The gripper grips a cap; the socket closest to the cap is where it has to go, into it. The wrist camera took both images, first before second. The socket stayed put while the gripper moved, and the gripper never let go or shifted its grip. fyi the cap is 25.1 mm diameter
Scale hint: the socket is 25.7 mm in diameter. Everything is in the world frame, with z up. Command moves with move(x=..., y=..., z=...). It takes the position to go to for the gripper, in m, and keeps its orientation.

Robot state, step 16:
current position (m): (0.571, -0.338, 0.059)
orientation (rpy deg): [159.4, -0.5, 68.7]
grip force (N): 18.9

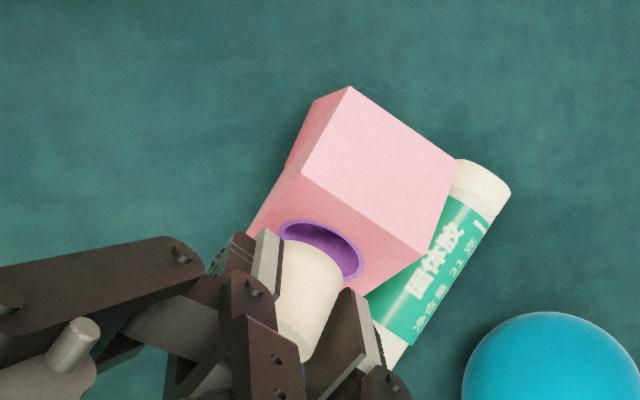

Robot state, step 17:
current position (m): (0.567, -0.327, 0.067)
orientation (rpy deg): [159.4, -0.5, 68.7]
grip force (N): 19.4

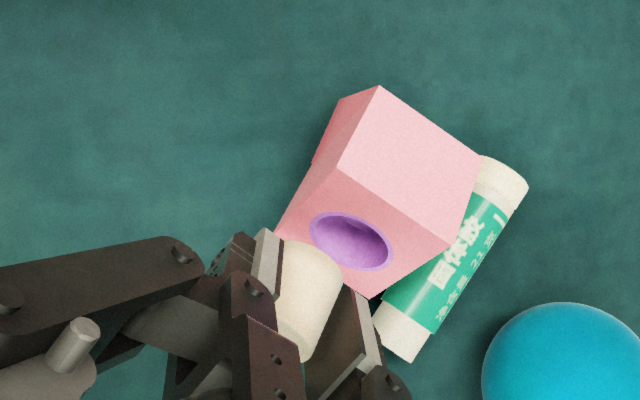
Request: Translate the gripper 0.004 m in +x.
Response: move(x=0.571, y=-0.327, z=0.067)
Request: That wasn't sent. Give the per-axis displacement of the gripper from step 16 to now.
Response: (-0.004, 0.011, 0.008)
